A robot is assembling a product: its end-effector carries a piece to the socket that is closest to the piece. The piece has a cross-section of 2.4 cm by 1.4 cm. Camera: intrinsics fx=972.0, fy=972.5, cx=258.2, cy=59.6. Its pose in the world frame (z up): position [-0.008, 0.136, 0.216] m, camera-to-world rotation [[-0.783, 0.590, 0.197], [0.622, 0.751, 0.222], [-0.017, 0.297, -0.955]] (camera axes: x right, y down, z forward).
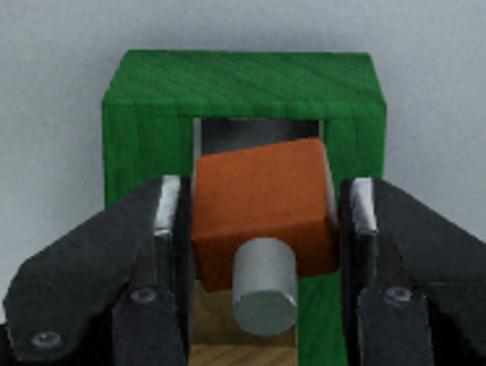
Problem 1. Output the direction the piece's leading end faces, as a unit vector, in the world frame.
[-0.13, -0.18, -0.97]
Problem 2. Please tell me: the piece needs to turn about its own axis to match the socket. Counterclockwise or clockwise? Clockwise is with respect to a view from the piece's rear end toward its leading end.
Clockwise
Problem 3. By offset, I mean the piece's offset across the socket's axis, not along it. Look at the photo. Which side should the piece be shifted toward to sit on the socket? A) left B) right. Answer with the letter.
A
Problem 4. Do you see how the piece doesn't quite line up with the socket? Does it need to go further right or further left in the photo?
It needs to go further left.
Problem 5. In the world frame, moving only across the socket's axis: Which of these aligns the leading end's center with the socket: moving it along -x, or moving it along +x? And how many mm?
+x, 3.5 mm
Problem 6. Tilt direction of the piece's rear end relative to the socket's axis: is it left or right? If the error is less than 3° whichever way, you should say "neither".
neither
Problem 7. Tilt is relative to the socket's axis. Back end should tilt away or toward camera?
toward
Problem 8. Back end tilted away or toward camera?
away
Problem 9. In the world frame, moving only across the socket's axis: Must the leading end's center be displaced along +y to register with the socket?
Yes
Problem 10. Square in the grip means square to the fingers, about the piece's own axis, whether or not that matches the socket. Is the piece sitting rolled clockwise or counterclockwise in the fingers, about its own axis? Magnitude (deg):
Counterclockwise, 12°
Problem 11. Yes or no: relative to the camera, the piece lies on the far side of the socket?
No
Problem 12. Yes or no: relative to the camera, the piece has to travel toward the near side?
No
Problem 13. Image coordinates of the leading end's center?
(264, 171)
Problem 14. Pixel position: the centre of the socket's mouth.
(258, 157)
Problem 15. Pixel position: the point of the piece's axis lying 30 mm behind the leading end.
(264, 286)
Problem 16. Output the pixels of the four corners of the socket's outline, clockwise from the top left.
(191, 117), (325, 119), (323, 196), (192, 194)
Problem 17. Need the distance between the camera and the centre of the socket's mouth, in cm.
19.6 cm
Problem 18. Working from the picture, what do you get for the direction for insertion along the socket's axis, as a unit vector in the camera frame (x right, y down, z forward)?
[0.02, -0.30, 0.95]
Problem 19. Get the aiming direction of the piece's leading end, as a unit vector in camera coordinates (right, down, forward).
[0.00, -0.50, 0.87]
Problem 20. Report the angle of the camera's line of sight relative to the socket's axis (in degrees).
23°
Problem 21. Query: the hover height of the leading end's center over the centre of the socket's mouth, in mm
15.9 mm
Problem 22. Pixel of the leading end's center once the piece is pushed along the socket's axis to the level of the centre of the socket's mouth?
(265, 139)
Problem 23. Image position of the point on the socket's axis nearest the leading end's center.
(256, 191)
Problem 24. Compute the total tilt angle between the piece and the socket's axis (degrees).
13°
